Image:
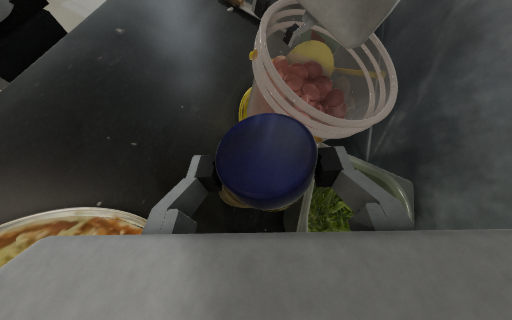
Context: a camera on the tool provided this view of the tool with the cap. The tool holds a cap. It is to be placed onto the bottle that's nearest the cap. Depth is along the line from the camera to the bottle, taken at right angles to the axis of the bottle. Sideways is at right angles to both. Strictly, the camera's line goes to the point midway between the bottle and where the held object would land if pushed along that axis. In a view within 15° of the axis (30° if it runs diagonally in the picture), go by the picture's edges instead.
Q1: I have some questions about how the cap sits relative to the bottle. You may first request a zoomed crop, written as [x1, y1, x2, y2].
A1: [170, 80, 370, 280]
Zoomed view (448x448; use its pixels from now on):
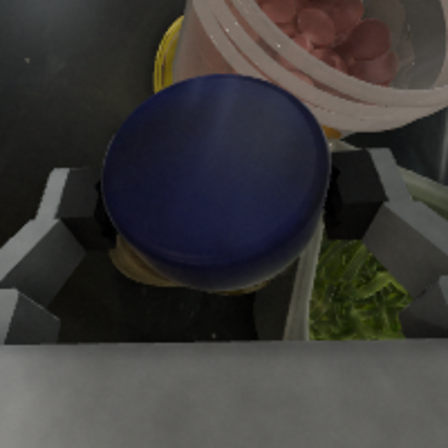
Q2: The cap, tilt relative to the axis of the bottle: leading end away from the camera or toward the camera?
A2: away
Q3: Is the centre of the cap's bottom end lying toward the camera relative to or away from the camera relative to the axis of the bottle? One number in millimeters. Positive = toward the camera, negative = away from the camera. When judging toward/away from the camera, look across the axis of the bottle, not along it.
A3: 15.5
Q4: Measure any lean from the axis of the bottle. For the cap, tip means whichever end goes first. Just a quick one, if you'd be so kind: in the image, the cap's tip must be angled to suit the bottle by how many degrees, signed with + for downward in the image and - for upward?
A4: -25°
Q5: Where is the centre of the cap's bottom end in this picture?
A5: [218, 191]
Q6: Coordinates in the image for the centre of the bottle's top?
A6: [247, 213]
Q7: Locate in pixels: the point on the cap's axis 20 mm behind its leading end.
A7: [208, 153]
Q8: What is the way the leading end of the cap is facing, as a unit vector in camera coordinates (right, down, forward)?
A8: [0.18, 0.50, 0.85]
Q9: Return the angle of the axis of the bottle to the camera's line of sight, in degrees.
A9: 25 degrees
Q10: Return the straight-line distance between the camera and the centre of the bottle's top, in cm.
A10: 13.0 cm
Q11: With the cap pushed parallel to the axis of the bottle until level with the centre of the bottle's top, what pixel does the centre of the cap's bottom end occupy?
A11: [197, 206]
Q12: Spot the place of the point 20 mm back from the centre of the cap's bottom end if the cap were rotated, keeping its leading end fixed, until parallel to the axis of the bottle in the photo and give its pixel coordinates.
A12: [244, 172]
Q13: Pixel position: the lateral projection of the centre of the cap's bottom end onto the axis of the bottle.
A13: [277, 200]
